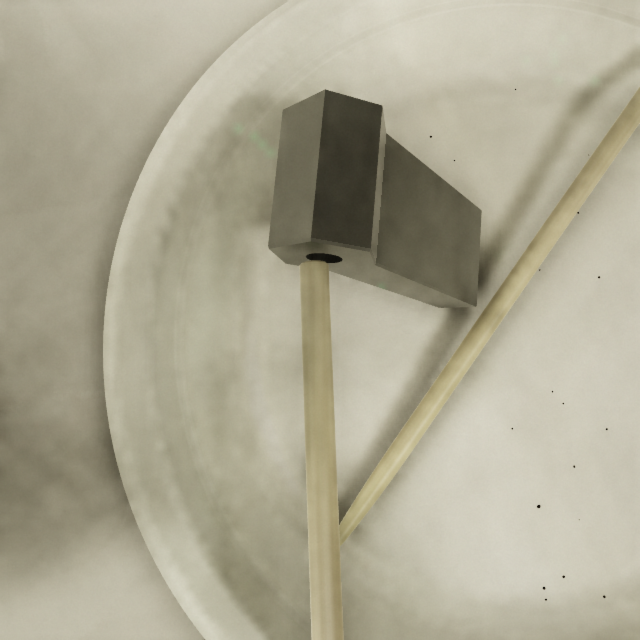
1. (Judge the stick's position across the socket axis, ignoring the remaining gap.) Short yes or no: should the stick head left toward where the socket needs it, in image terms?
No
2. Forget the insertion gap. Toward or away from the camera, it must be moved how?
Away from the camera
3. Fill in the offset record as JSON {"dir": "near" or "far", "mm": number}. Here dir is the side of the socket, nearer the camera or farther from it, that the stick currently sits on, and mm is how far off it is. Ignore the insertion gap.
{"dir": "near", "mm": 4.9}
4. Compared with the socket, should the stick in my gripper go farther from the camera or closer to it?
It should go farther from the camera.
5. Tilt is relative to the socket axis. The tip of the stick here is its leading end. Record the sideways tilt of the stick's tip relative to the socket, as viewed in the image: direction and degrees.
Left, 7°
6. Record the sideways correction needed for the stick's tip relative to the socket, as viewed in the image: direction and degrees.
Right, 7°
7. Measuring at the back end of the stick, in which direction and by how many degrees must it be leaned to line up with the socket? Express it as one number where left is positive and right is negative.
+7°
